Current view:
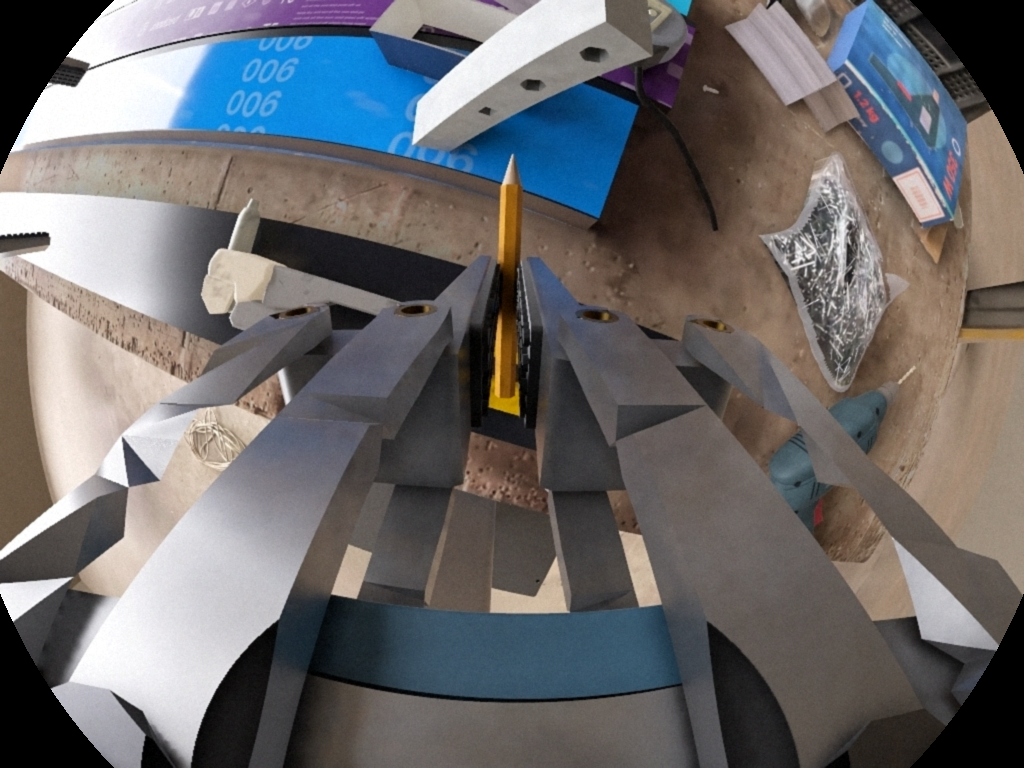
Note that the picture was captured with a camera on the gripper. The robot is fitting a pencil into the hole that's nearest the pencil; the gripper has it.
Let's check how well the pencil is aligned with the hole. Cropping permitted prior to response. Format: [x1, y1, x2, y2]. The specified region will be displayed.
[390, 0, 650, 260]
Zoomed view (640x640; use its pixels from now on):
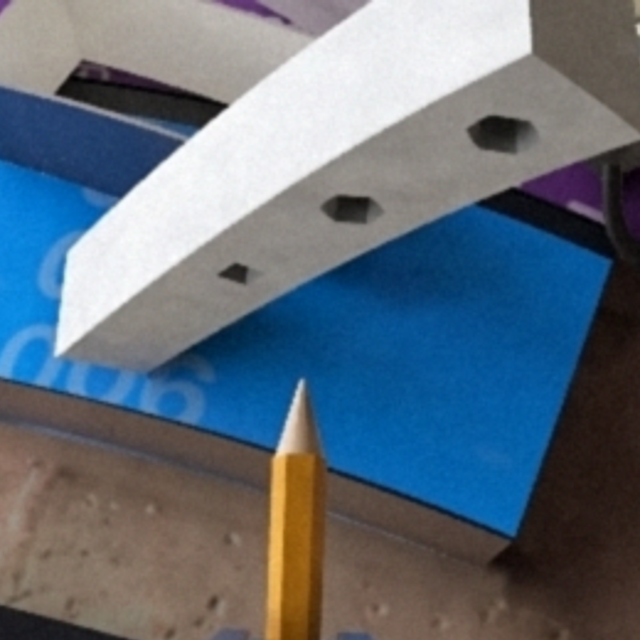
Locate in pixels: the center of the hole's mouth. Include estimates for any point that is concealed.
(352, 209)
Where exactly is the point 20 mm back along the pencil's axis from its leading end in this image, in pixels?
(298, 512)
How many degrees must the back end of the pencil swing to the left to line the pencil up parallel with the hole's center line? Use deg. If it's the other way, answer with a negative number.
1
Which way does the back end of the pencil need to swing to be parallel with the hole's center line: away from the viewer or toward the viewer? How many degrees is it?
toward, 5 degrees
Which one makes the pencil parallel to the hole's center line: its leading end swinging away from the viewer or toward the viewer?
away
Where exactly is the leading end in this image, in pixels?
(303, 379)
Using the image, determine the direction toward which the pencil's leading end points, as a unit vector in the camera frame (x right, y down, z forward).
[0.03, -0.95, -0.32]
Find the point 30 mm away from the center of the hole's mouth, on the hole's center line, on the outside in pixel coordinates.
(344, 369)
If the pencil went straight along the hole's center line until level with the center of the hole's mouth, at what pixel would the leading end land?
(316, 177)
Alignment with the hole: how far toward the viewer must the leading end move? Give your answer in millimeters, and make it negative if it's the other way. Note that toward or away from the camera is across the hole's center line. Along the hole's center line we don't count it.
-9.6
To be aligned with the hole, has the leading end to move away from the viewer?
yes
